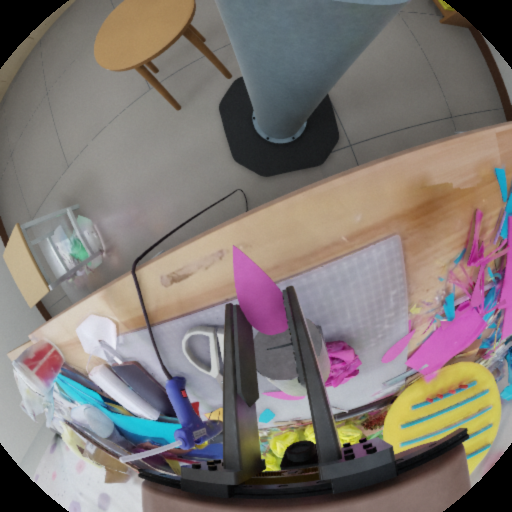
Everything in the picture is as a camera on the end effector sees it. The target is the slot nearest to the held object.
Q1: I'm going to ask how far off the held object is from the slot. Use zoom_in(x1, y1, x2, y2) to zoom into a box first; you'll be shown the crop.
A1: zoom_in(210, 170, 400, 360)
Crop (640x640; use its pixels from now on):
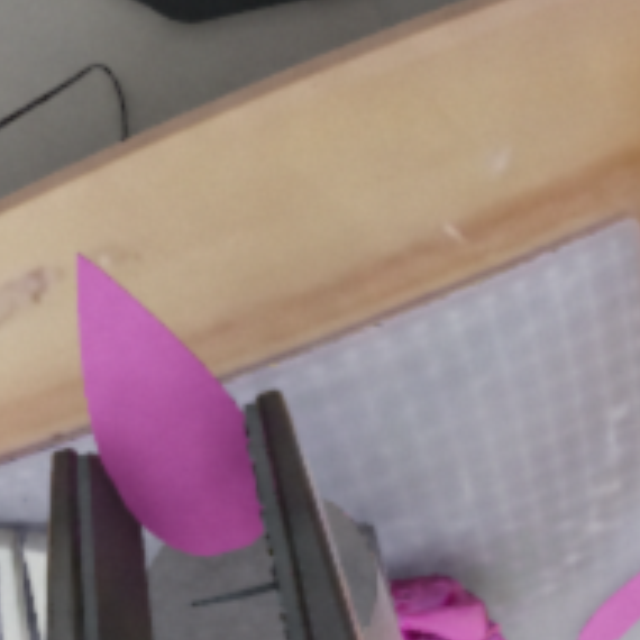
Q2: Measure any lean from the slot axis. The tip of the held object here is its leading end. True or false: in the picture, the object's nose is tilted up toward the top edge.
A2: False
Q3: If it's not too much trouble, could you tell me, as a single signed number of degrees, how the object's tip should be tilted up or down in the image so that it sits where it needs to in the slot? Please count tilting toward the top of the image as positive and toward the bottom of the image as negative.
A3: +12.4°
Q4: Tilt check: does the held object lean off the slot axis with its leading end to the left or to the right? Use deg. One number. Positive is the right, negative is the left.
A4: +0.4
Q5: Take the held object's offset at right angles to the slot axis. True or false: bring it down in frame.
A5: False
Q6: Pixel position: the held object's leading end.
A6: (228, 550)
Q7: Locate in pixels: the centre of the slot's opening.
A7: (251, 591)
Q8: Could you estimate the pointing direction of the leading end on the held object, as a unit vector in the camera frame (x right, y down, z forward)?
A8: [0.38, 0.83, 0.40]
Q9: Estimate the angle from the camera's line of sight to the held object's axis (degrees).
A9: 45.5
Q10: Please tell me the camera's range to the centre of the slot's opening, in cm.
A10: 16.1 cm
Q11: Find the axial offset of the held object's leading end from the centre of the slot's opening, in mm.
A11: 22.0
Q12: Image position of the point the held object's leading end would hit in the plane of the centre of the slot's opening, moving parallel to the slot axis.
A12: (261, 597)
